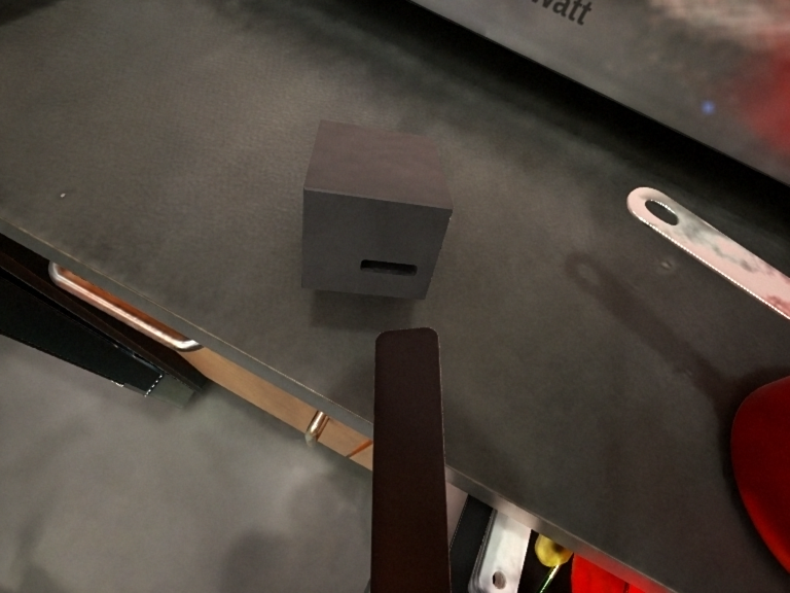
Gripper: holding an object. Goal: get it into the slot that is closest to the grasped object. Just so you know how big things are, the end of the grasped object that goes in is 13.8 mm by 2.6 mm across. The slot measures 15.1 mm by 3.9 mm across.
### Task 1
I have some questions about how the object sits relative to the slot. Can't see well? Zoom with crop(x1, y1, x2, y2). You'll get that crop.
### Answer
crop(180, 103, 670, 593)
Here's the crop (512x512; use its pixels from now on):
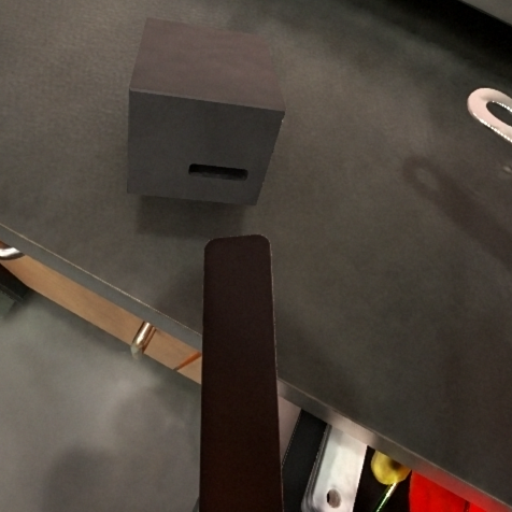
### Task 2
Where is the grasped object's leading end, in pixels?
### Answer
(237, 238)
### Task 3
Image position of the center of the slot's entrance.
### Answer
(218, 172)
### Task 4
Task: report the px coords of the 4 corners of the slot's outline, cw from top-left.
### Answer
(189, 163), (249, 169), (246, 181), (187, 175)
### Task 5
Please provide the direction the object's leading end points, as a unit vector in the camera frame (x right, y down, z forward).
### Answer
[0.01, -0.67, 0.74]
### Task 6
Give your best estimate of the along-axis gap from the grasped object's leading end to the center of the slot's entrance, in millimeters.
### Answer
23 mm
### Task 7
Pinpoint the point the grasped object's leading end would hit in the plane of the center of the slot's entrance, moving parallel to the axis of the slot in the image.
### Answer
(230, 169)
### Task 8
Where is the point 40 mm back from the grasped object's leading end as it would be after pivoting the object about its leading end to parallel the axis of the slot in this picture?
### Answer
(257, 451)
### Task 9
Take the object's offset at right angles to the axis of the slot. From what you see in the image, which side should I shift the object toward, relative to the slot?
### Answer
The left
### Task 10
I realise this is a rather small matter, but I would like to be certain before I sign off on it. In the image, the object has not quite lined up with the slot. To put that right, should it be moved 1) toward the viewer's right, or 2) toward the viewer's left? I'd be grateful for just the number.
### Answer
2
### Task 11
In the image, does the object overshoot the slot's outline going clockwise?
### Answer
No.
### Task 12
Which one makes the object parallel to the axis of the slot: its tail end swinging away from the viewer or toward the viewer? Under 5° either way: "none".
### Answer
none
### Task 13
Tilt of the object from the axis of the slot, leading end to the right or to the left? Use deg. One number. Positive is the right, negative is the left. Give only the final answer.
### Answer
3
